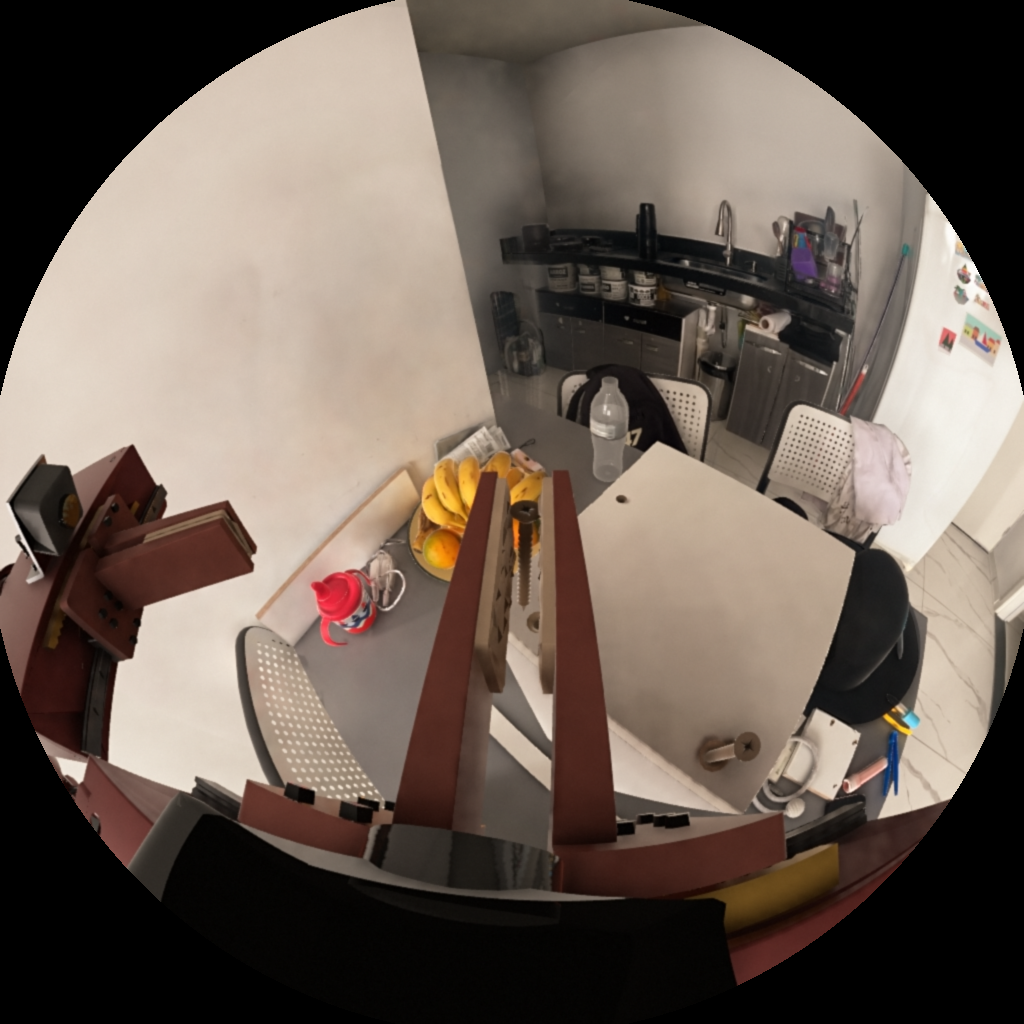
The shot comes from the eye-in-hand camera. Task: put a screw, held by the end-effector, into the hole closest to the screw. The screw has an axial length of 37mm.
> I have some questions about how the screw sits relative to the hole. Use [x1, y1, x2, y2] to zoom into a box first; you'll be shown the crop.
[450, 520, 610, 680]
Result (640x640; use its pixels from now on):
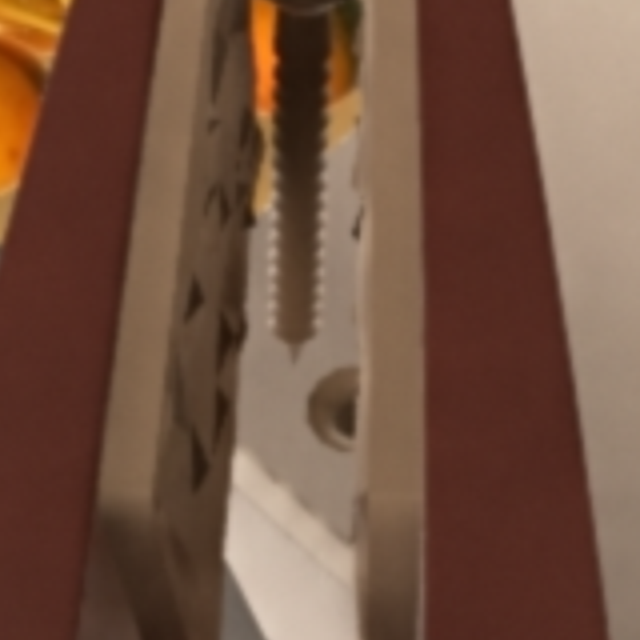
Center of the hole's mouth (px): (353, 408)
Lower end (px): (293, 365)
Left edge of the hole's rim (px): (313, 417)
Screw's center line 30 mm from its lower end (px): (302, 48)
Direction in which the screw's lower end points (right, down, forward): [0.01, 0.79, 0.61]
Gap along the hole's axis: 13 mm
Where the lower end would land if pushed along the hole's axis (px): (313, 437)
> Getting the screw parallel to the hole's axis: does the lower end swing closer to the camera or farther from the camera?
Farther
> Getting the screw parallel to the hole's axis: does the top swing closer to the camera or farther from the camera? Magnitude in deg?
Closer, 8°
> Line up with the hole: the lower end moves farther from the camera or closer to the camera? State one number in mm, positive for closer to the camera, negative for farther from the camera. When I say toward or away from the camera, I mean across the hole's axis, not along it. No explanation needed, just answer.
-2
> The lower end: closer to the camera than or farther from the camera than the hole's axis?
Closer
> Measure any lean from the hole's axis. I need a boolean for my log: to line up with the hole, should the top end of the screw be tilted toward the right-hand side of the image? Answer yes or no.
no
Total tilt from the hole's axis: 13°
